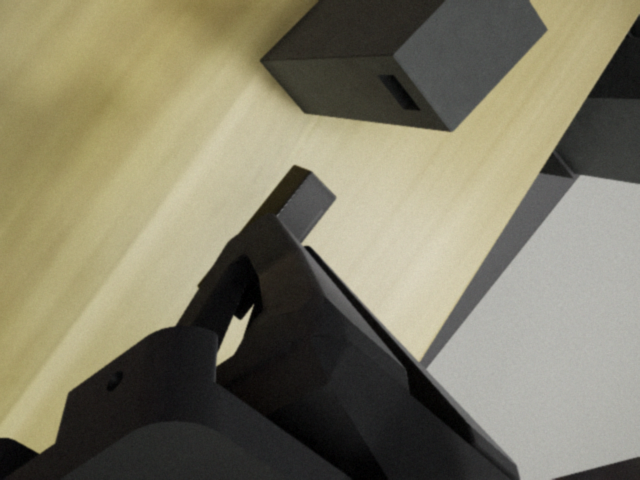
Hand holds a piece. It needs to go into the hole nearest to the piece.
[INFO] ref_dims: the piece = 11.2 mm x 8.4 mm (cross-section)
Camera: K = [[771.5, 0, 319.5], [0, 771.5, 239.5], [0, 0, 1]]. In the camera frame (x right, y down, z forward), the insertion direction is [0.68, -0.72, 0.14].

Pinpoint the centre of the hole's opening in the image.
(398, 92)
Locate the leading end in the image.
(315, 180)
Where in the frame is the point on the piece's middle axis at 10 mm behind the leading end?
(291, 211)
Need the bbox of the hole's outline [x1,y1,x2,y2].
[376, 74, 421, 110]
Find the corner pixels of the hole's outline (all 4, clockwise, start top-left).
(376, 74), (393, 74), (421, 110), (403, 109)
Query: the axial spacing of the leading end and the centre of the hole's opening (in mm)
30 mm
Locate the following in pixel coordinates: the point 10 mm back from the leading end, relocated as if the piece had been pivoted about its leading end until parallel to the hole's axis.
(288, 209)
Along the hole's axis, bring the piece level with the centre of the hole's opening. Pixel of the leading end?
(396, 96)
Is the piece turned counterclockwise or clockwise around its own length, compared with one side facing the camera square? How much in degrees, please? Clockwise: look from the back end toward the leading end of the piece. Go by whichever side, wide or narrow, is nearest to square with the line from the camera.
Clockwise, 33°
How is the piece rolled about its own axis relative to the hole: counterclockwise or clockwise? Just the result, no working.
Clockwise
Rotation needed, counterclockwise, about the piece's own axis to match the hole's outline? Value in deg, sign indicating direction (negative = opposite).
+11
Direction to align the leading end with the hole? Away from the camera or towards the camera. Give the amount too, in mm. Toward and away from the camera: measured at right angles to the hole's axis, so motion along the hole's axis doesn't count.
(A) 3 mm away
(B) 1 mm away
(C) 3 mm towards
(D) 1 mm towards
C
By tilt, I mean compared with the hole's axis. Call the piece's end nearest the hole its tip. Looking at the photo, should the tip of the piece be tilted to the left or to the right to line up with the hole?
To the right.
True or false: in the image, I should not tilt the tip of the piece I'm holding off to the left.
True
